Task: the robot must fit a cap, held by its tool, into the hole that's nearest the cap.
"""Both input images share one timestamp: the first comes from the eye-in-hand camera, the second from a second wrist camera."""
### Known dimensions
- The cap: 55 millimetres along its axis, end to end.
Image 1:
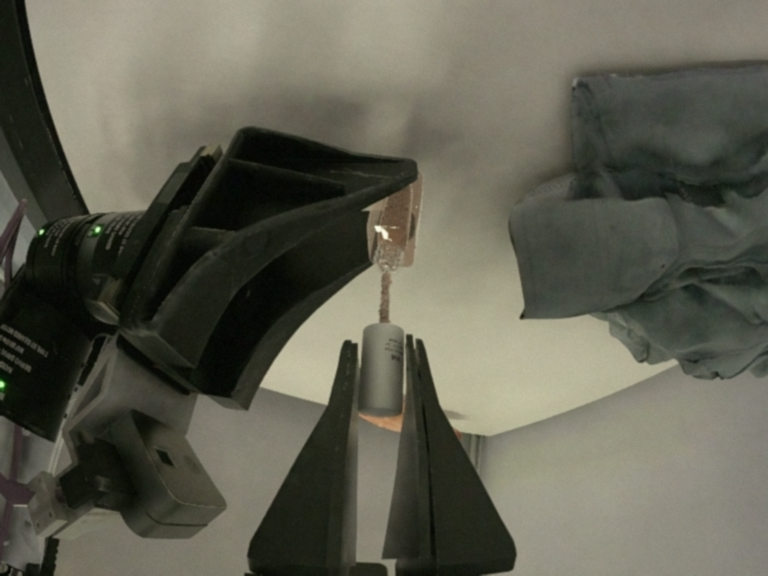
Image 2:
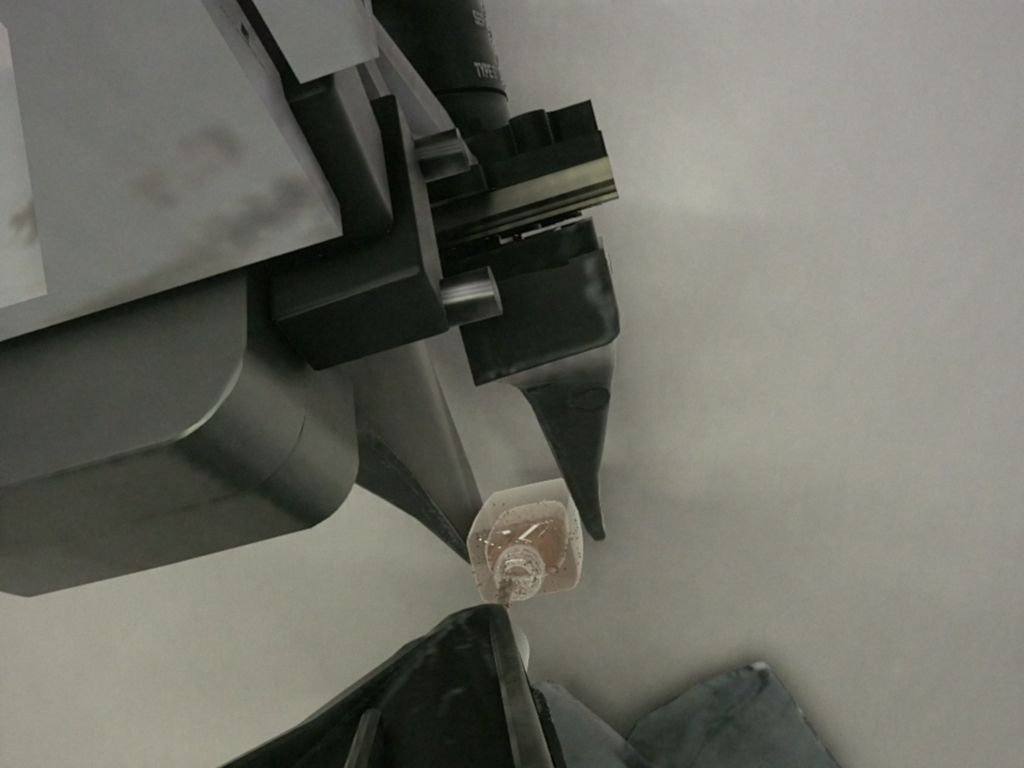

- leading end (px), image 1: [386, 273]
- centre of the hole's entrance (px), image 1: [386, 268]
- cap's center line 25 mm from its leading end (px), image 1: [383, 331]
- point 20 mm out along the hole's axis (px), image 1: [379, 312]
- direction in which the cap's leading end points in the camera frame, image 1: [0.04, -0.84, 0.55]
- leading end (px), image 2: [508, 583]
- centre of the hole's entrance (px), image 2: [517, 579]
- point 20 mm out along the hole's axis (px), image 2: [505, 619]
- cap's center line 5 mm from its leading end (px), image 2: [506, 594]
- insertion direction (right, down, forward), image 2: [0.13, -0.16, 0.98]
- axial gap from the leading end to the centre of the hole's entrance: 1.3 mm
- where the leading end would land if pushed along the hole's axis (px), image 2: [509, 581]
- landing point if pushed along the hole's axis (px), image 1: [387, 271]
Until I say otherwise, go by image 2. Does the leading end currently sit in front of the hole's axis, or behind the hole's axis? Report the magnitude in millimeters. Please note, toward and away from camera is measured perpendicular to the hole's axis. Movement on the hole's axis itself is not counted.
1.0 mm behind
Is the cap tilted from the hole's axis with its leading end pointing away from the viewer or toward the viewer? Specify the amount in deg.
5° toward
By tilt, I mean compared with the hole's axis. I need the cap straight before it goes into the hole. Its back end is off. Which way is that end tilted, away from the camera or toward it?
Away from the camera.
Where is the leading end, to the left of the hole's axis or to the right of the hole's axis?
left
